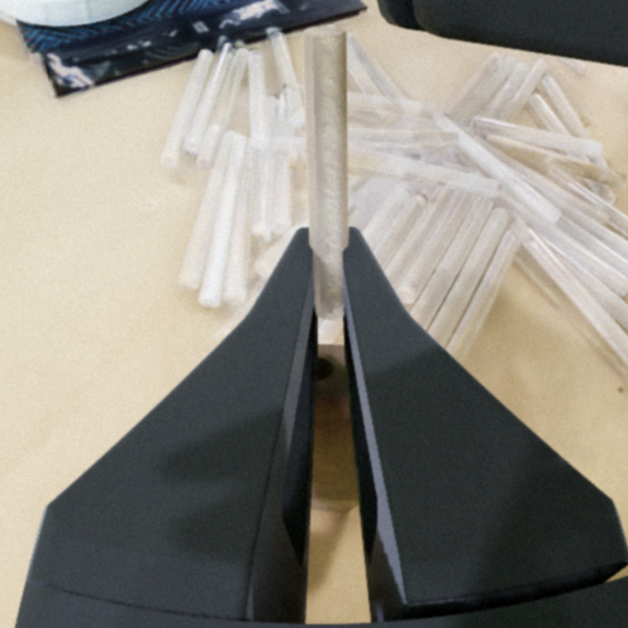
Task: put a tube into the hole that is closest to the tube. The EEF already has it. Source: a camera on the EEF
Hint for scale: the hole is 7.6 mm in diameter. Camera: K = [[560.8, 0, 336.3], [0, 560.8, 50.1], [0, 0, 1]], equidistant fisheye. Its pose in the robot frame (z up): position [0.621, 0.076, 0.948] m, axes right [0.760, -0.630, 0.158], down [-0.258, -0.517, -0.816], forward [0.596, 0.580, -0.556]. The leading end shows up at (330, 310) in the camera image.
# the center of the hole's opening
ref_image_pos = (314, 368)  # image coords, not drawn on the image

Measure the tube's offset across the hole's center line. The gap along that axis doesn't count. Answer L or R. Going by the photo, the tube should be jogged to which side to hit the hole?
L

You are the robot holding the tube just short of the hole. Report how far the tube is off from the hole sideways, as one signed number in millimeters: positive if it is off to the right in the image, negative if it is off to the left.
+3.2 mm

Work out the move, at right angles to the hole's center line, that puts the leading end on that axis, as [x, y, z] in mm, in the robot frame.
[-2.7, 1.7, -0.3]

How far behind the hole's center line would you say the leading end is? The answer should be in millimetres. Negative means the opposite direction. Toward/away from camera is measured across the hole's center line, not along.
0.4

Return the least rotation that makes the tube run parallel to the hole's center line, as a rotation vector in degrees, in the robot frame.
[-2, 3, -1]

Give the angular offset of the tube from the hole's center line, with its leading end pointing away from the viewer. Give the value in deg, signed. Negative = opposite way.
3.3

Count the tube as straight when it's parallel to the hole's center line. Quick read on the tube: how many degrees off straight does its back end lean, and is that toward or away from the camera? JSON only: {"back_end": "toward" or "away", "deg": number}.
{"back_end": "toward", "deg": 3.3}

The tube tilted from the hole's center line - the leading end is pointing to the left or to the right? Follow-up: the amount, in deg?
right, 1.4 degrees

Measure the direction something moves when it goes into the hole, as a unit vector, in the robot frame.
[-0.16, -0.40, -0.90]

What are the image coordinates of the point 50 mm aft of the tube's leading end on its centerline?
(324, 51)

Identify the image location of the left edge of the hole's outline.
(295, 368)

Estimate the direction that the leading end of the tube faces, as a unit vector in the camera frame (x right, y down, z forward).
[0.02, 0.97, 0.23]

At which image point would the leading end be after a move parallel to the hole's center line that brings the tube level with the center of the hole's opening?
(330, 367)

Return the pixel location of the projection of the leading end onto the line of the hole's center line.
(313, 311)
